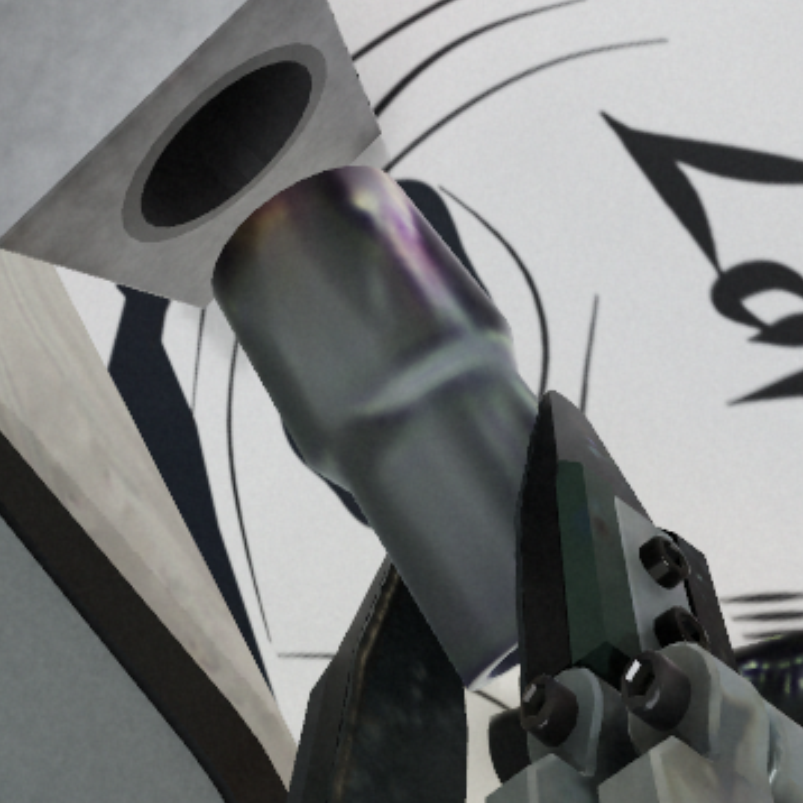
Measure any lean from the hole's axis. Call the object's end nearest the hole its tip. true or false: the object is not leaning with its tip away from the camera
false
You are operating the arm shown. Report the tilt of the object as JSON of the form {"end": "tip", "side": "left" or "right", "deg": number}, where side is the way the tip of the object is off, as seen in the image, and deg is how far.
{"end": "tip", "side": "right", "deg": 8}
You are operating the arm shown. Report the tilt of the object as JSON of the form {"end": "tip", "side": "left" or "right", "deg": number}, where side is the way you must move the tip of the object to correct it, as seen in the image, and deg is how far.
{"end": "tip", "side": "left", "deg": 8}
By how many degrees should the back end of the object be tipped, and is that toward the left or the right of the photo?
8°, toward the right.
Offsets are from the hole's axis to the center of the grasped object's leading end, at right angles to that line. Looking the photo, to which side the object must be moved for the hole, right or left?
Right
